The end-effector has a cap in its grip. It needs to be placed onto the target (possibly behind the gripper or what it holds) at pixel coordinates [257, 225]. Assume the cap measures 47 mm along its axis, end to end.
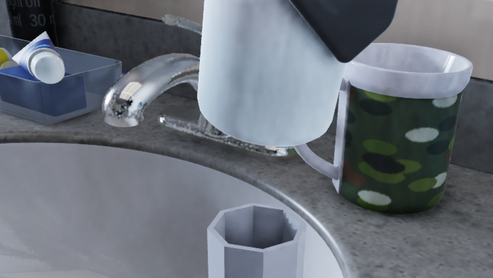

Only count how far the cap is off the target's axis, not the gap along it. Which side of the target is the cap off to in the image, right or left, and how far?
Right, 1 mm

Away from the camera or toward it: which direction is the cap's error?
Toward the camera.

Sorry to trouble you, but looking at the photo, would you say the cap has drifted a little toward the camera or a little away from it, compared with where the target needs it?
toward

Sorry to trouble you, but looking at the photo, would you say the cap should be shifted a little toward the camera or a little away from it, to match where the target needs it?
away

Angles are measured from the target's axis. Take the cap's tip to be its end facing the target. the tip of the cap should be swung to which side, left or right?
right

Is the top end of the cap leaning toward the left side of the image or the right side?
Right side

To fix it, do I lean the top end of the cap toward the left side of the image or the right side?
Left side

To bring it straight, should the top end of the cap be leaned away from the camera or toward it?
Lean it 10 degrees away from the camera.
